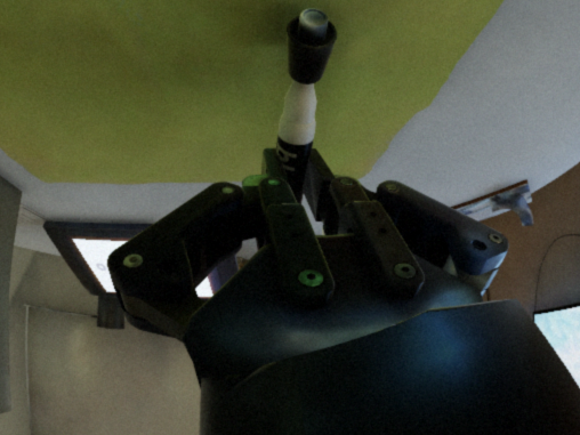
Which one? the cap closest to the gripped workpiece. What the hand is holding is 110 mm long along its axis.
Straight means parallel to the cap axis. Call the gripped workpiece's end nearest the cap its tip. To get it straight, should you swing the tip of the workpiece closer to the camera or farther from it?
closer

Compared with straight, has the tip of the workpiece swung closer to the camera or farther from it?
farther

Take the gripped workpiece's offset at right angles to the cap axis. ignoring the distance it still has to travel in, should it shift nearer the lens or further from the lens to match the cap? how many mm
further from the lens, 2.3 mm

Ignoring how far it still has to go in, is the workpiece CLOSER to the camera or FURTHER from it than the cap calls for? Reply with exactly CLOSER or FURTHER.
CLOSER
